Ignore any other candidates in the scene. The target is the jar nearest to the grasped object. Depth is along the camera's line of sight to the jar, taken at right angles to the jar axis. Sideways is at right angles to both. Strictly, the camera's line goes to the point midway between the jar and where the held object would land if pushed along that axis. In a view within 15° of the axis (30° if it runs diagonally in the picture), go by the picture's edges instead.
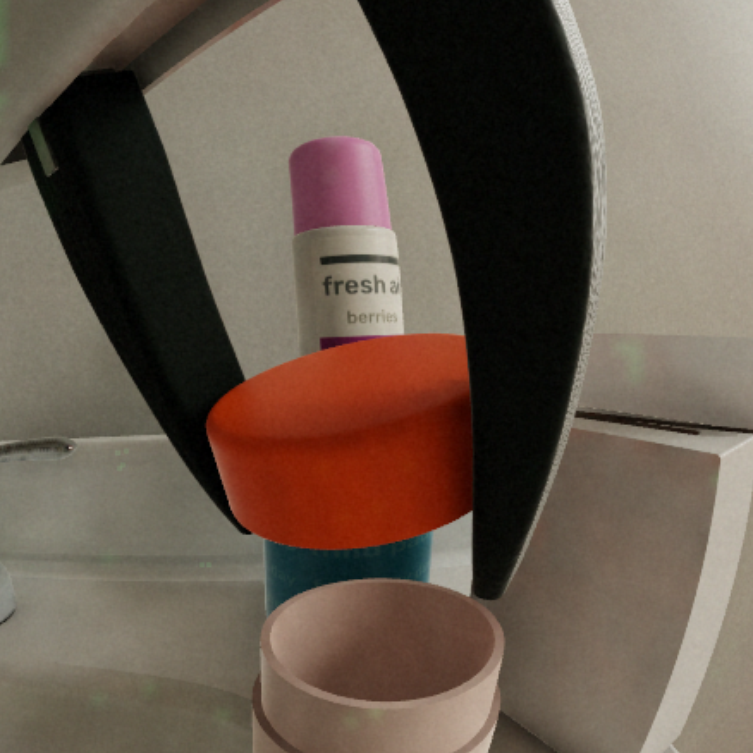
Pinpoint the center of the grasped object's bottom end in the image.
[370, 464]

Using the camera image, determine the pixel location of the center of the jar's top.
[383, 631]

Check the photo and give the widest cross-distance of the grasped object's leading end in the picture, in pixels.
290 px

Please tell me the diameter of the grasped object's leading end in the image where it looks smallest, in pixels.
134 px

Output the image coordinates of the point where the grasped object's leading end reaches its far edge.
[367, 412]

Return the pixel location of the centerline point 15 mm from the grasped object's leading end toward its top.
[354, 389]

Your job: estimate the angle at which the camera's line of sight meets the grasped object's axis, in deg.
64°

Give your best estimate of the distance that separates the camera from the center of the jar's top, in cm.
11.3 cm

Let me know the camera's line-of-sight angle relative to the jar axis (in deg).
59°

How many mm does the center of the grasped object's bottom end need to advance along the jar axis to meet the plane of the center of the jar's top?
34.6 mm

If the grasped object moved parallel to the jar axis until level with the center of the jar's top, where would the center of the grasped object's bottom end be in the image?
[364, 624]

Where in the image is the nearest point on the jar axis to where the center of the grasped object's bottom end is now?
[391, 467]

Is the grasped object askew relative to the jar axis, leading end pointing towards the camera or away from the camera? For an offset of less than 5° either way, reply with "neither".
away

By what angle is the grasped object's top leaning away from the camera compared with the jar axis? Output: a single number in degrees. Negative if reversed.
-13

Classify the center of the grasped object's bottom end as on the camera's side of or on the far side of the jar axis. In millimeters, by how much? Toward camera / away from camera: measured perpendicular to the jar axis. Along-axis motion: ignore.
far side, 2.4 mm
